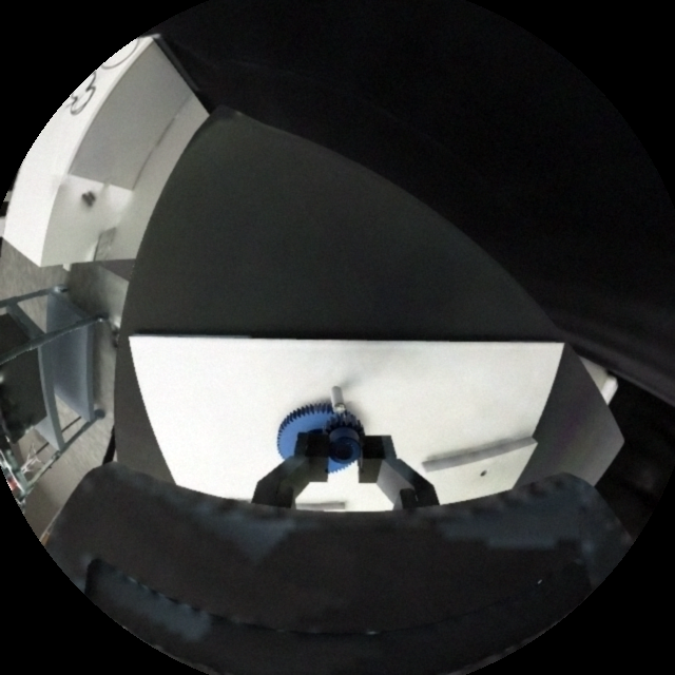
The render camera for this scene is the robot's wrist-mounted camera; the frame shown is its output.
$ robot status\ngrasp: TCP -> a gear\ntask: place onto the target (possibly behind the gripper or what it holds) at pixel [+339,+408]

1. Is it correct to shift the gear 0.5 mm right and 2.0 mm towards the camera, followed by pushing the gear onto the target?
Not yet. Tilt the gear's back end 3° right and 12° away from the camera, pivoting on its leading end. Then make that move, and push it straight on.
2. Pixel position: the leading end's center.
(343, 431)
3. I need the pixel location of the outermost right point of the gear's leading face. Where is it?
(363, 427)
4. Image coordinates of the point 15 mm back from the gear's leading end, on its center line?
(344, 445)
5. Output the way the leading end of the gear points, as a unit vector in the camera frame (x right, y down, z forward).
[-0.01, -0.10, 1.00]
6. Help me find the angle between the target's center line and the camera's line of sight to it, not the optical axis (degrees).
34
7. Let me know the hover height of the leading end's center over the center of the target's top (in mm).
18.9
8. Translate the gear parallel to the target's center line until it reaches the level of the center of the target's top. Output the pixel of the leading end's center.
(339, 411)
